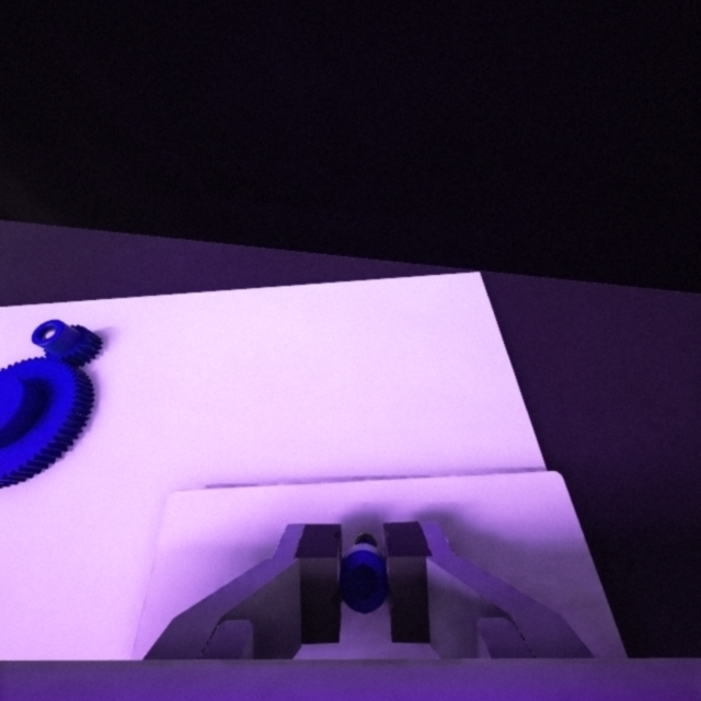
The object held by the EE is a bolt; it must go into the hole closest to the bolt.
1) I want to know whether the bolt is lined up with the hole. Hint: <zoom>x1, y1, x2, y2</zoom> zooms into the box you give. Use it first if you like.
<zoom>310, 500, 420, 610</zoom>
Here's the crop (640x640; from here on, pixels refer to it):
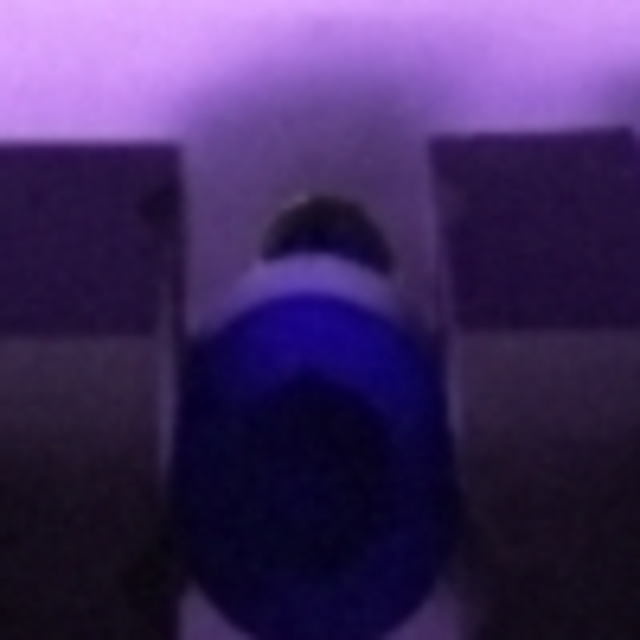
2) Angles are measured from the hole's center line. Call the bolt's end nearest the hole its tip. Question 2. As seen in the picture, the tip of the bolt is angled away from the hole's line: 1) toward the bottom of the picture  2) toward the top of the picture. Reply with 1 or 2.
2
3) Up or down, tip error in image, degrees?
Up 6°
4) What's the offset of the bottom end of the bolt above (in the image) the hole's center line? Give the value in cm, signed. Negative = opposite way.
-0.03
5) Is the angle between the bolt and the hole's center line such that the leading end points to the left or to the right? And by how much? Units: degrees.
0°
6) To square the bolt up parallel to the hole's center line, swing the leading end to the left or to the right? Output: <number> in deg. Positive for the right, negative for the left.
0
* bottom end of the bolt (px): [324, 303]
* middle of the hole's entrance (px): [323, 284]
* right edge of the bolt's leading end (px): [396, 304]
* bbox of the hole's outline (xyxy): [248, 197, 398, 375]
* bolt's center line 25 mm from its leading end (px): [313, 448]
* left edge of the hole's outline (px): [247, 284]
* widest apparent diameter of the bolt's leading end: 169 px
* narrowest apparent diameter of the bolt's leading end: 142 px
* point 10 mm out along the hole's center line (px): [320, 306]
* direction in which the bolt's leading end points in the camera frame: [0.07, 0.39, 0.92]
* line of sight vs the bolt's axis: 12°
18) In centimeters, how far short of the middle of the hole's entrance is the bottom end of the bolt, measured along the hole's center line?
Can't tell exactly when looking along the axis: probably 0.20 to 1.50 cm. A look from the side would help.
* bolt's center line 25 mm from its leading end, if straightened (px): [315, 378]
